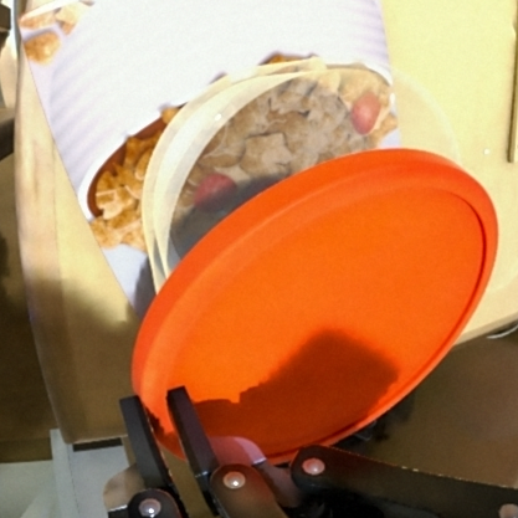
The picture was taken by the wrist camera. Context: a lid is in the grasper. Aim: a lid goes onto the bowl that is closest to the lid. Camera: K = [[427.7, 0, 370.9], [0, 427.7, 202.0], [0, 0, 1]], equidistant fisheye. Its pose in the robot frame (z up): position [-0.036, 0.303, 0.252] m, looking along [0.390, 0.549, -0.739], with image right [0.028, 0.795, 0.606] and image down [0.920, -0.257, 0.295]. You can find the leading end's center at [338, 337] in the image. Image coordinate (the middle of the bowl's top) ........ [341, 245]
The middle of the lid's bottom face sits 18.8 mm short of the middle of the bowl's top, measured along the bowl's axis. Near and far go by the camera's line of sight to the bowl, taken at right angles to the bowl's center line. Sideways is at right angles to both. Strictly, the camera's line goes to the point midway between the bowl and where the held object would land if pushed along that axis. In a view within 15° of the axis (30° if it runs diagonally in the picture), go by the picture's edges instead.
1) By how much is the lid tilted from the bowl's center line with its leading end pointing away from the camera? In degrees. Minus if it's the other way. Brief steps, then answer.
Leading end at [338, 337]
10 mm back along its center line: [352, 354]
If it were straight, that would be at [353, 350]
The difference has a component of 2.7 px away from the camera
At about 1.65 px/mm, that's 2.7 / 1.65 = 1.6 mm
Its tail end leans asin(1.6 / 10) = 9° that way, so its leading end points towards the camera
Final answer: -9

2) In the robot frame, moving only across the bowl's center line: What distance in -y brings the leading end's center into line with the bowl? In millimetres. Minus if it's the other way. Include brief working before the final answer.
Move down in the image ≈ -29.3 mm, along [0.60, -0.80, 0.00]
Move away from the camera ≈ -12.3 mm, along [0.80, 0.60, 0.00]
y: -29.3 × -0.8 + -12.3 × 0.6 = 16.1 mm
Final answer: -16.1

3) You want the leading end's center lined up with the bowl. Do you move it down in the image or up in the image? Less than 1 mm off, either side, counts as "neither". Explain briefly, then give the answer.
Leading end at [338, 337], bowl at [341, 245]
Gap along the axis ≈ 18.8 mm
Pushed straight on, it lands at [313, 314]
Its miss has a component of 70.4 px down in the image
Scale that way ≈ 2.41 px/mm
Offset = 70.4 / 2.41 = 29.2 mm
Final answer: up

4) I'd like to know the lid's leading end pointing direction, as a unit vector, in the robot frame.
[-0.22, 0.03, -0.97]

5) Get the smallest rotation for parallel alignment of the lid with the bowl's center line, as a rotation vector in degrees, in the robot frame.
[-2, -13, 0]

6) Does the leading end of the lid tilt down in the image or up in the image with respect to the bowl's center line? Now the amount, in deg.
up, 9 degrees

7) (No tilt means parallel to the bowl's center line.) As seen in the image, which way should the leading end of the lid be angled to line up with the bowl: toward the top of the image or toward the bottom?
bottom

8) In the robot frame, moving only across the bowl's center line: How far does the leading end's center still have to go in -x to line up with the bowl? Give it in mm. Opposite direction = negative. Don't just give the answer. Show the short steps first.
Move down in the image ≈ -29.3 mm, along [0.60, -0.80, 0.00]
Move away from the camera ≈ -12.3 mm, along [0.80, 0.60, 0.00]
x: -29.3 × 0.6 + -12.3 × 0.8 = -27.4 mm
Final answer: 27.4
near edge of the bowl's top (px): [211, 118]
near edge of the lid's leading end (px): [189, 249]
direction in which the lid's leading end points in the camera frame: [-0.58, -0.50, 0.65]
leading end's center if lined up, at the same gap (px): [369, 264]
